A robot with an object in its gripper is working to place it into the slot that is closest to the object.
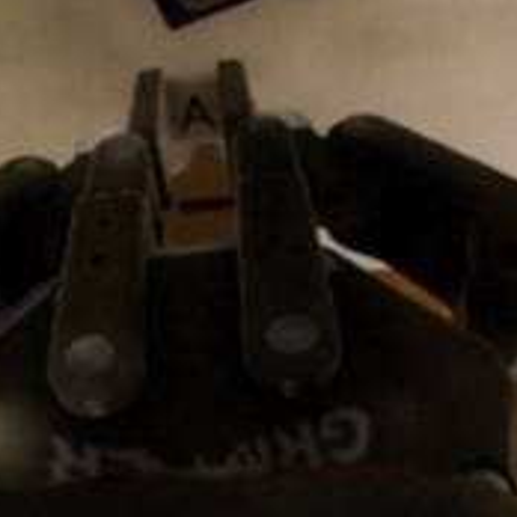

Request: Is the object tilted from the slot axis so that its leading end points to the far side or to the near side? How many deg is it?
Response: near side, 7°
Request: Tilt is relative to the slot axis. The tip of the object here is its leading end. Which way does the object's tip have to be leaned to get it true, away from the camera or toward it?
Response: Away
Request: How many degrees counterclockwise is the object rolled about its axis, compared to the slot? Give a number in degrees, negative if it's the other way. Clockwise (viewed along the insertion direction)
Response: 1
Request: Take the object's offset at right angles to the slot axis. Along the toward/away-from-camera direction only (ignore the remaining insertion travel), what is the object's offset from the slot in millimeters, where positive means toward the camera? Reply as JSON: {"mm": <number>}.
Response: {"mm": 4.4}
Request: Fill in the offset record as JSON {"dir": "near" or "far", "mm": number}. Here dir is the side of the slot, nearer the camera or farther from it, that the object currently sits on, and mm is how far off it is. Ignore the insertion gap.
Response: {"dir": "near", "mm": 4.4}
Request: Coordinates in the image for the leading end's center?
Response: [200, 136]
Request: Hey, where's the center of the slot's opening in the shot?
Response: [208, 204]
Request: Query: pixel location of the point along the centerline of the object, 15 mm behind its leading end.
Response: [193, 91]
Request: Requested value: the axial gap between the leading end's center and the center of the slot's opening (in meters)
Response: 0.0337 m
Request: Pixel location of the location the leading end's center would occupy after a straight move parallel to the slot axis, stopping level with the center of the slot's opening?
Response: [210, 214]
